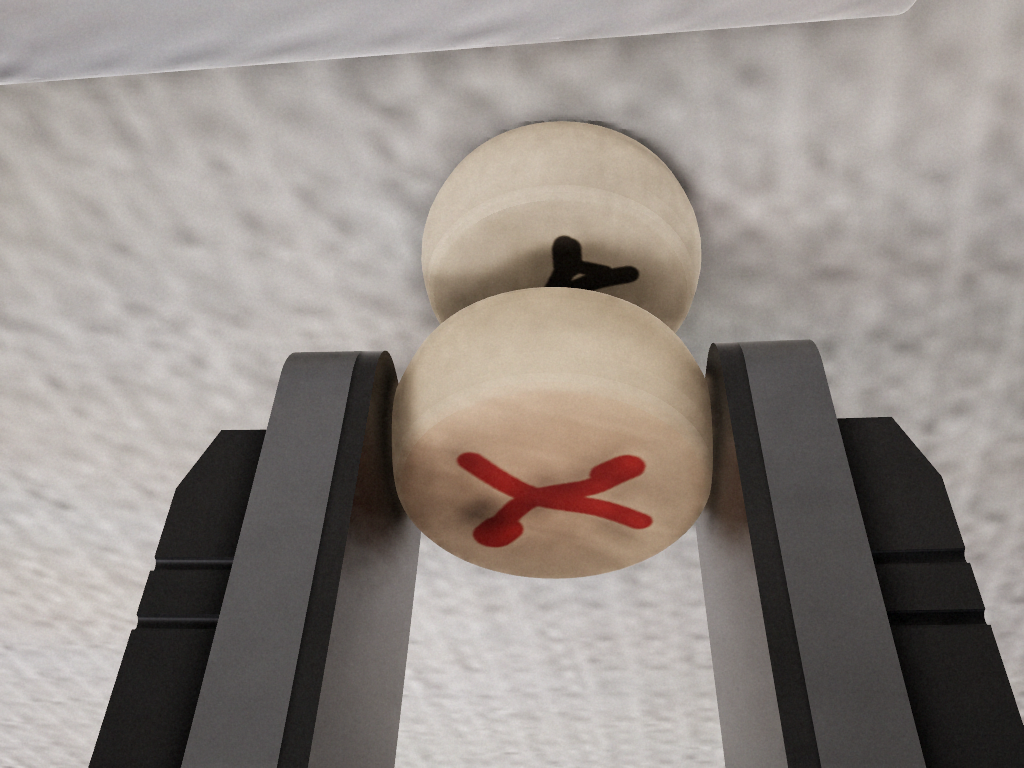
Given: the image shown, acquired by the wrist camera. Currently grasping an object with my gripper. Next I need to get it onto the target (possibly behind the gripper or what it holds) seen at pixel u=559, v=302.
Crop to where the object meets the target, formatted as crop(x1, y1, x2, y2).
crop(250, 40, 800, 590)
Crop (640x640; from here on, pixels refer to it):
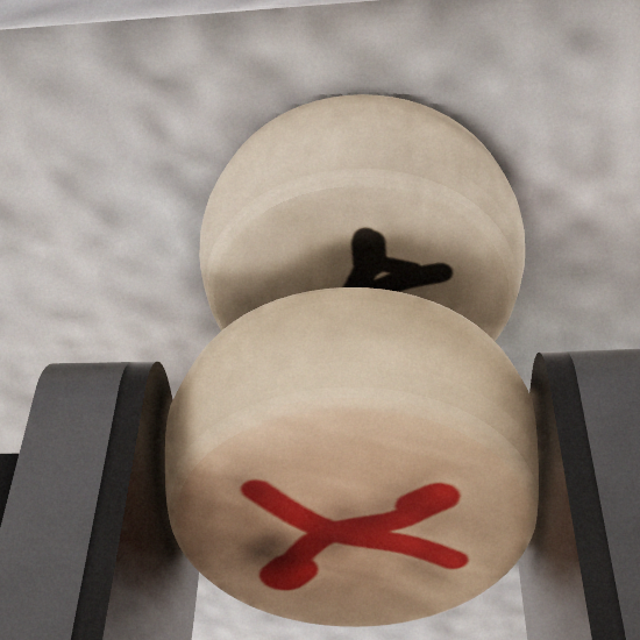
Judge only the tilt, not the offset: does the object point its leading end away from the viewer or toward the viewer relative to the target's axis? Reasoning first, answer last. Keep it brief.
Leading end at [352, 406]
10 mm back along its center line: [351, 519]
If it were straight, that would be at [349, 524]
The difference has a component of 5.6 px toward the viewer
At about 8.86 px/mm, that's 5.6 / 8.86 = 0.6 mm
Its rear end leans asin(0.6 / 10) = 3° that way, so its leading end points away from the viewer
Final answer: Away
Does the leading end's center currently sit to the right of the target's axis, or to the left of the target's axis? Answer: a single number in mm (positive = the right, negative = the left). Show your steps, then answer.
Leading end at [352, 406], target at [360, 305]
Gap along the axis ≈ 9.9 mm
Pushed straight on, it lands at [354, 306]
Its miss has a component of 5.9 px to the left
Scale that way ≈ 13.23 px/mm
Offset = 5.9 / 13.23 = 0.4 mm
Final answer: -0.4
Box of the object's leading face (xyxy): [182, 276, 523, 511]
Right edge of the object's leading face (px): [522, 408]
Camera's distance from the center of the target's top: 8.7 cm
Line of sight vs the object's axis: 46°
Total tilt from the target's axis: 4°
